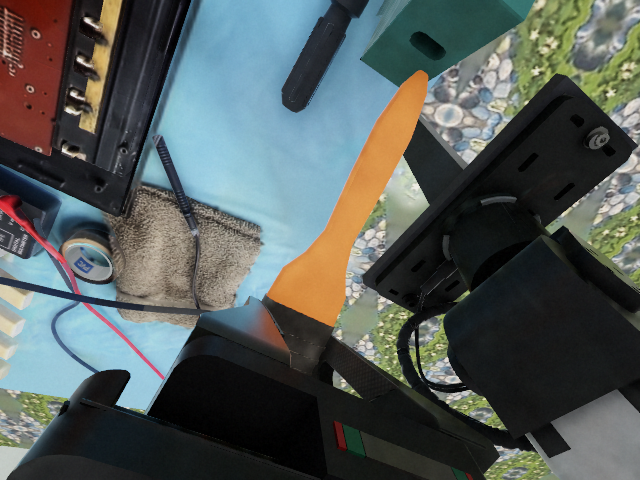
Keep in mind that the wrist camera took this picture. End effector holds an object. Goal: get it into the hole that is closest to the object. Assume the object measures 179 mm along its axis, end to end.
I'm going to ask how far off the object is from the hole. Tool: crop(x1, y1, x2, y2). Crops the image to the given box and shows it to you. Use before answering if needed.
crop(320, 0, 540, 220)
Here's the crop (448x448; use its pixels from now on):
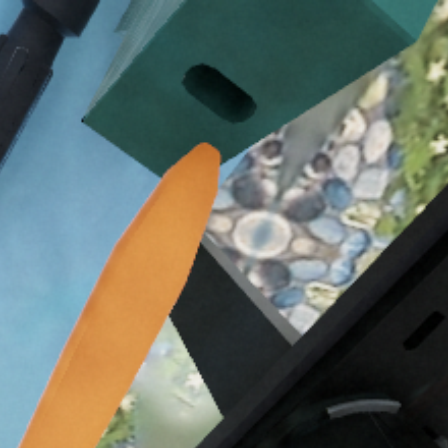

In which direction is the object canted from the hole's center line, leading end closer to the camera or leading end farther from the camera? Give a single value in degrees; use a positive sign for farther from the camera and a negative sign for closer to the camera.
+2

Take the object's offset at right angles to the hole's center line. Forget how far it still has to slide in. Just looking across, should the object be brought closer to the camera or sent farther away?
closer

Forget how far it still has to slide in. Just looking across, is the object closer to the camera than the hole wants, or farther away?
farther away
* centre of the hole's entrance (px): [218, 94]
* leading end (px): [207, 152]
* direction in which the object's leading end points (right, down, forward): [0.46, -0.89, 0.04]
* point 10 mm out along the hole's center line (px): [196, 137]
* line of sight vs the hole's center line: 56 degrees
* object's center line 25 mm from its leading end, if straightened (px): [154, 255]
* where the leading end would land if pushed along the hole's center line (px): [223, 121]
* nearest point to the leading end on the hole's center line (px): [202, 126]
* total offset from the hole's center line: 8 mm
